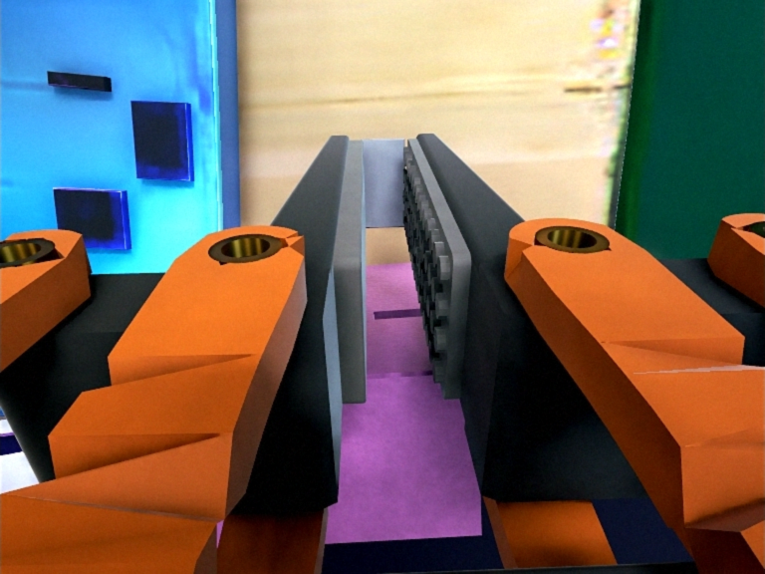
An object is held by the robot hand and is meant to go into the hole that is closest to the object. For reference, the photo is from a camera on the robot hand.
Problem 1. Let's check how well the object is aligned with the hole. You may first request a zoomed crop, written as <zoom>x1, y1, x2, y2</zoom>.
<zoom>280, 110, 540, 370</zoom>
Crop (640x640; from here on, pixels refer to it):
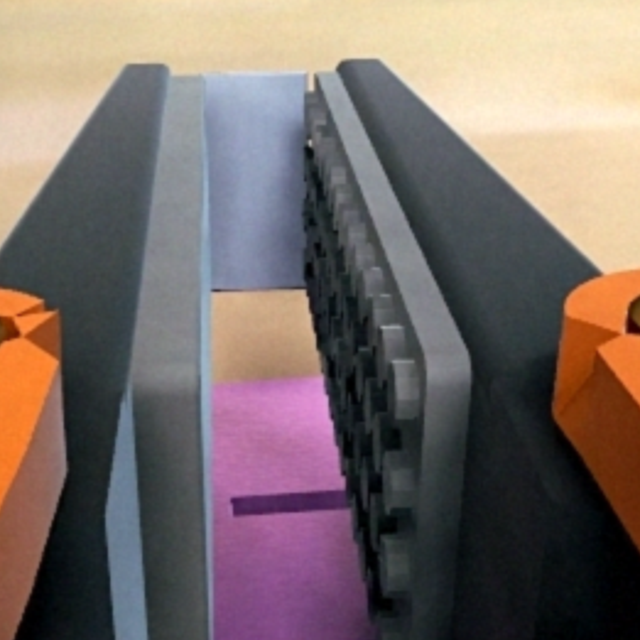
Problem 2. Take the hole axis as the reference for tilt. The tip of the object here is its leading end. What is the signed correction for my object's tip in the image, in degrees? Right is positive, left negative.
3°
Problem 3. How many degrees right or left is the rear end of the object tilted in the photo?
3° right.
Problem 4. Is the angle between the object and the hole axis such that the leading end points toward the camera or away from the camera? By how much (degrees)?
0°
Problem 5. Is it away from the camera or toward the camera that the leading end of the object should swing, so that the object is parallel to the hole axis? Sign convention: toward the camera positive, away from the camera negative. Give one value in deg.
0
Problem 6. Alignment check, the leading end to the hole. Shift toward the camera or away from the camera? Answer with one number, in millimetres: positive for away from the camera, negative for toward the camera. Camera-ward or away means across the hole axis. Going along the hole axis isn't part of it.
-4.9
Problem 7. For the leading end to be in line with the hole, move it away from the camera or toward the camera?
Toward
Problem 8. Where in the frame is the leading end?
(256, 289)
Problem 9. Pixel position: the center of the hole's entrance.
(298, 502)
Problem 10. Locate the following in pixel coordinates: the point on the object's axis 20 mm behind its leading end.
(252, 72)
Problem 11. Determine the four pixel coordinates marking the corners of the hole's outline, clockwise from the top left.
(230, 497), (364, 488), (369, 507), (229, 516)
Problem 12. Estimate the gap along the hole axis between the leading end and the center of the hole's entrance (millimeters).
20.2 mm
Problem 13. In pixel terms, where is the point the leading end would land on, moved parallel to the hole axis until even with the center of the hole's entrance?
(271, 489)
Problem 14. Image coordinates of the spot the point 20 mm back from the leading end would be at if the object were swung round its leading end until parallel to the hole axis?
(240, 73)
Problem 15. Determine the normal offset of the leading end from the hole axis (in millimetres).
5.6 mm
